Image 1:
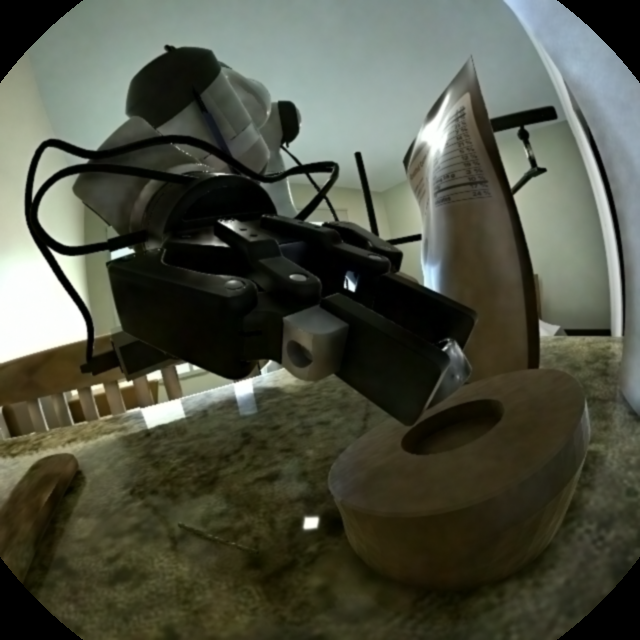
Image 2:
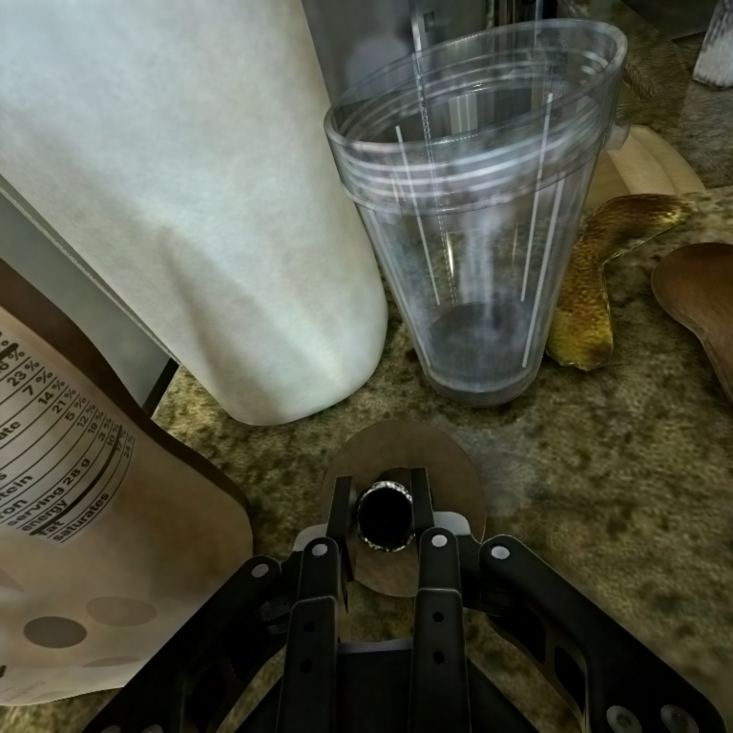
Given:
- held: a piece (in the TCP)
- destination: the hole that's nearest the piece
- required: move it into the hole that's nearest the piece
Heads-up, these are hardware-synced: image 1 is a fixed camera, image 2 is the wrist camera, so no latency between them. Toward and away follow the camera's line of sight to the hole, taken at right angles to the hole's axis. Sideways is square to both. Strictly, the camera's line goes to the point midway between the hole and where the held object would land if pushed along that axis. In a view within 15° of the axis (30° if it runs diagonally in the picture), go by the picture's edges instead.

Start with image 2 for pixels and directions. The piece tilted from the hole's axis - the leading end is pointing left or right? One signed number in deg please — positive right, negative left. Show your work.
Leading end at (387, 513)
10 mm back along its center line: (385, 516)
If it were straight, that would be at (382, 513)
The difference has a component of 3.3 px right
At about 2.29 px/mm, that's 3.3 / 2.29 = 1.4 mm
Its rear end leans asin(1.4 / 10) = 8° that way, so its leading end points left
Final answer: -8
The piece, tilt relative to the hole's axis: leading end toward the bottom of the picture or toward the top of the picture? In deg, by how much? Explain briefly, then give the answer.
Leading end at (387, 513)
10 mm back along its center line: (385, 516)
If it were straight, that would be at (382, 513)
The difference has a component of 2.5 px toward the bottom of the picture
At about 2.52 px/mm, that's 2.5 / 2.52 = 1.0 mm
Its rear end leans asin(1.0 / 10) = 6° that way, so its leading end points toward the top of the picture
Final answer: 6° up
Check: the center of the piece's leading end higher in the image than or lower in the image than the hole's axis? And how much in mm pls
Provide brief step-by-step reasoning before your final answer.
Leading end at (387, 513), hole at (398, 501)
Gap along the axis ≈ 10.9 mm
Pushed straight in, it lands at (391, 513)
Its miss has a component of 11.6 px toward the bottom of the picture
Scale that way ≈ 2.23 px/mm
Offset = 11.6 / 2.23 = 5.2 mm
Final answer: 5.2 mm lower
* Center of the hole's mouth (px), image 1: (452, 424)
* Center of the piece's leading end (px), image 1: (433, 390)
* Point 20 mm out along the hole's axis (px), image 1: (430, 364)
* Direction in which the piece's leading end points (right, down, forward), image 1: [0.52, 0.84, -0.15]
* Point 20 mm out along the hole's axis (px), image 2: (389, 500)
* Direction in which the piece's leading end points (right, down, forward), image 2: [0.11, 0.25, 0.96]
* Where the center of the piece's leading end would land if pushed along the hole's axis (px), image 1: (443, 421)
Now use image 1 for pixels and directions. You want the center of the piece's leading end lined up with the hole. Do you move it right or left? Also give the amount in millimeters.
2.1 mm right
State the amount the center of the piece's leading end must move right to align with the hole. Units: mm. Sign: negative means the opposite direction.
2.1
